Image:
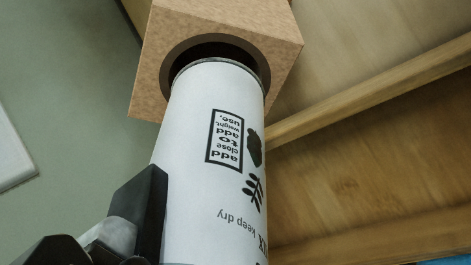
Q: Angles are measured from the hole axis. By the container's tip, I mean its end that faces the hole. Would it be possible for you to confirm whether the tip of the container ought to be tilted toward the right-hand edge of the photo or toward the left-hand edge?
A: It ought to be tilted toward the left-hand edge.

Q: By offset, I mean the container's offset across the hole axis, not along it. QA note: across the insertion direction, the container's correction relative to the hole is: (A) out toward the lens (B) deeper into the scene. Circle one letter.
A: B

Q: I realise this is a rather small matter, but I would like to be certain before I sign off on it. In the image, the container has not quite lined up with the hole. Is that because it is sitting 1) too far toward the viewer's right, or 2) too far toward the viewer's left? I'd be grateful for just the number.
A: 1

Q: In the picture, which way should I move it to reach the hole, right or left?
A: left

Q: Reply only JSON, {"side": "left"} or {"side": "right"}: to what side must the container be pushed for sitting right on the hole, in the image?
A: {"side": "left"}
